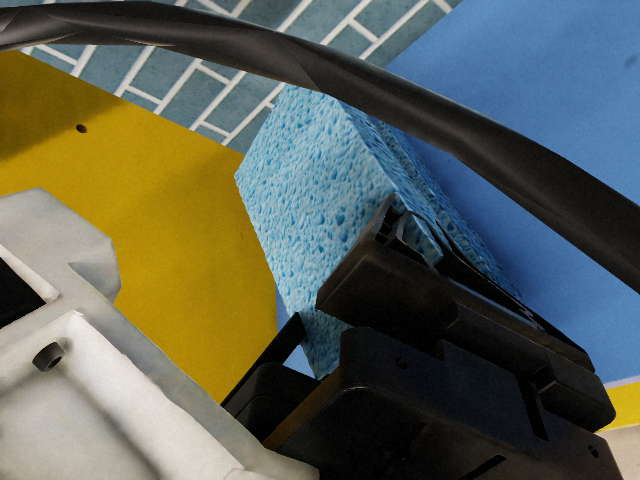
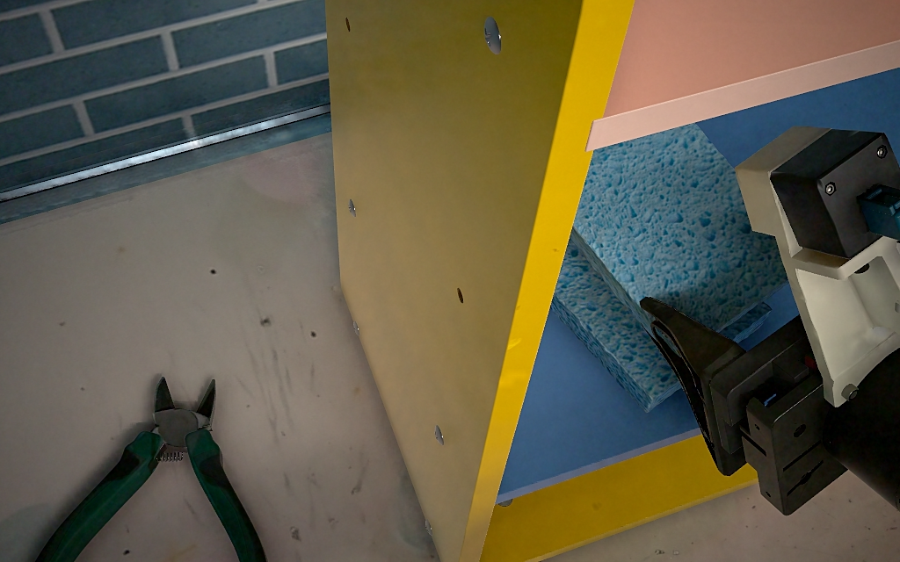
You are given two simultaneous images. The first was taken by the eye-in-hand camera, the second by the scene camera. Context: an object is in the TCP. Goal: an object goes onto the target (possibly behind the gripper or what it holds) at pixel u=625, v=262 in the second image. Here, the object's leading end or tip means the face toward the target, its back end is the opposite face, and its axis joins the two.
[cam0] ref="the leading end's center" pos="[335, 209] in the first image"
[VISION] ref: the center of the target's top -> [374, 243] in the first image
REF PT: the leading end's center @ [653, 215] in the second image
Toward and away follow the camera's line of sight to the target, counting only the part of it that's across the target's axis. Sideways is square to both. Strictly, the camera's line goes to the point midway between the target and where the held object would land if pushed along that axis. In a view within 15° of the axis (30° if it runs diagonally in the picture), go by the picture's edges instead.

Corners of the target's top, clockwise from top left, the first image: [380, 114], [503, 288], [366, 400], [293, 215]
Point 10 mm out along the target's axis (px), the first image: [359, 238]
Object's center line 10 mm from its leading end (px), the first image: [316, 206]
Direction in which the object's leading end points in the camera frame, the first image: [0.78, 0.09, 0.62]
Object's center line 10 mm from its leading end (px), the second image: [657, 206]
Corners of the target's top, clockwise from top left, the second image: [481, 216], [600, 140], [773, 310], [652, 402]
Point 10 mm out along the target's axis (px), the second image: [629, 251]
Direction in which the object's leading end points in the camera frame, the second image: [0.00, 0.33, 0.94]
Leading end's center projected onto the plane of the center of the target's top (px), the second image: [638, 253]
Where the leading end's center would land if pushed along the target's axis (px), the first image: [386, 231]

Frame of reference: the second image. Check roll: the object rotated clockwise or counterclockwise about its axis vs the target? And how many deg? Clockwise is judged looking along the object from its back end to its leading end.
2° clockwise

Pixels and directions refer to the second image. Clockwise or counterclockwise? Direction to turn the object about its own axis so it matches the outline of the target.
Counterclockwise

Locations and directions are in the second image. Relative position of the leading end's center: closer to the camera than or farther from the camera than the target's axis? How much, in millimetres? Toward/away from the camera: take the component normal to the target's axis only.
7.3 mm farther

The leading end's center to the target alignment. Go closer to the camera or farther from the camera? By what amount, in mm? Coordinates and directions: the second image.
7.3 mm closer

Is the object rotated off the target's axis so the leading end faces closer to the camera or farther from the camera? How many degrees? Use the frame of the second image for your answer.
10° farther
